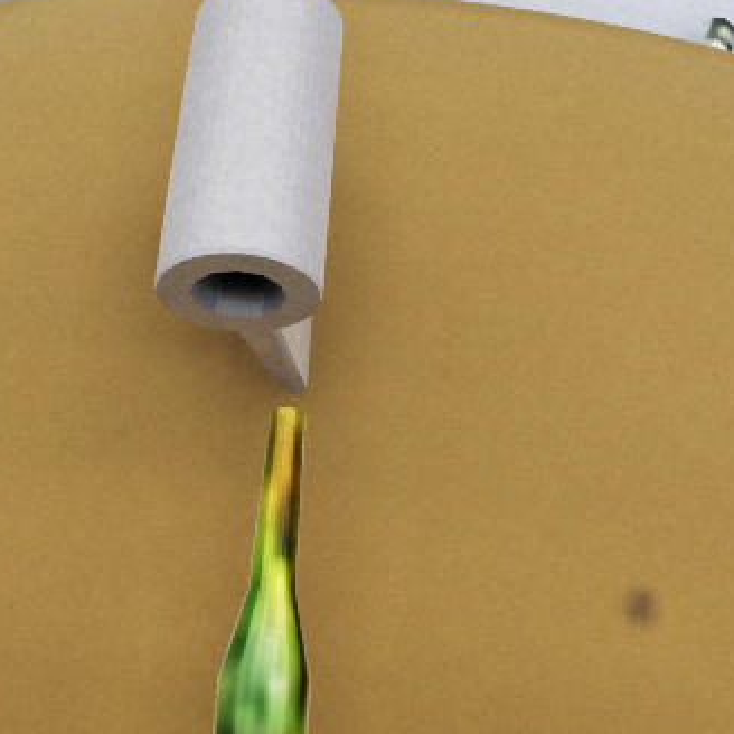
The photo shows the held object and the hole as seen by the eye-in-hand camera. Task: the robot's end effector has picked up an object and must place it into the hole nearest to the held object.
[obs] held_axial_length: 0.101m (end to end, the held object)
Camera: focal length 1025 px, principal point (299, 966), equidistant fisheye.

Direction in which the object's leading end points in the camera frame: [0.08, -0.99, -0.11]
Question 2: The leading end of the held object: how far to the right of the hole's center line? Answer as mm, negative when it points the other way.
5.5
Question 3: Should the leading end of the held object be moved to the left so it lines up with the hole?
Yes
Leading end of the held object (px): (288, 414)
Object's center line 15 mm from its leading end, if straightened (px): (276, 569)
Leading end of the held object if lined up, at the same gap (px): (226, 412)
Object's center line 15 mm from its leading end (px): (274, 568)
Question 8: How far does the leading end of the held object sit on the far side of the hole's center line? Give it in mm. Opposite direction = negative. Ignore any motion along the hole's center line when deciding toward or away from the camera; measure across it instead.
-0.5
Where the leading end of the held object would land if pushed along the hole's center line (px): (297, 296)
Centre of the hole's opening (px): (238, 294)
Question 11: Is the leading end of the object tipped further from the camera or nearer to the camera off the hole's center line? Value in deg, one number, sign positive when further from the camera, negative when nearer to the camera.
1
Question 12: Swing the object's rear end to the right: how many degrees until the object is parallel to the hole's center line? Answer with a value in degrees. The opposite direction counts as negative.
1
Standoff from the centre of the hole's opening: 12.8 mm
